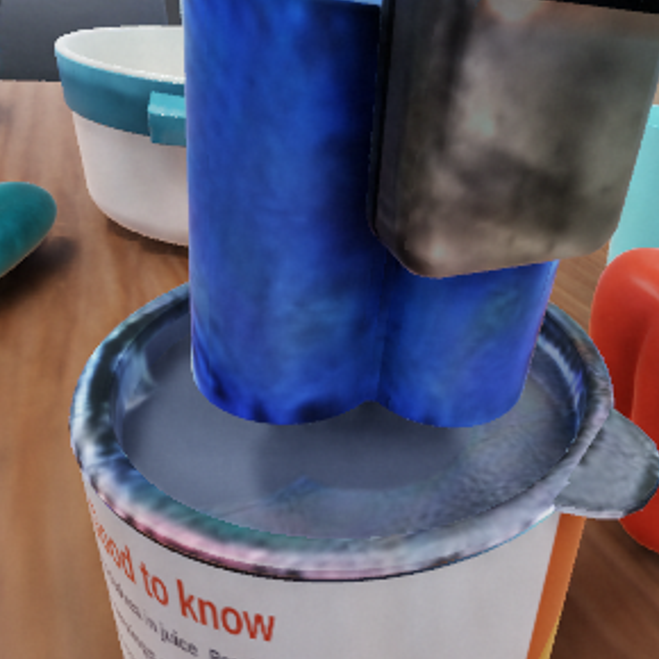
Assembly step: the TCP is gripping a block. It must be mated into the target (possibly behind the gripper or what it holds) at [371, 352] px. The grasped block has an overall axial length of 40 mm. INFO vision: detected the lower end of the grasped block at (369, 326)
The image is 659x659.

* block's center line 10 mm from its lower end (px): (378, 258)
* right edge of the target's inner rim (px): (579, 352)
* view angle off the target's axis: 55°
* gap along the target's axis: 4.1 mm
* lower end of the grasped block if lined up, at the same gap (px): (372, 325)
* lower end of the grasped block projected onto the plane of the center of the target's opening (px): (368, 352)
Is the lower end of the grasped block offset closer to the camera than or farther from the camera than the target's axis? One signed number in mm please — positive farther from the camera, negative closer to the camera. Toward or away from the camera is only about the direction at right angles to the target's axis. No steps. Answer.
-0.2
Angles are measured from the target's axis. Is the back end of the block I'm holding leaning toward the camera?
Yes.
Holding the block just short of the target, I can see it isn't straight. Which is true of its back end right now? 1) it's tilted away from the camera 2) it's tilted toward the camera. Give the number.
2
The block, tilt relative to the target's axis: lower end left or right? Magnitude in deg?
4° left
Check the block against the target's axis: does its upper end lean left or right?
right
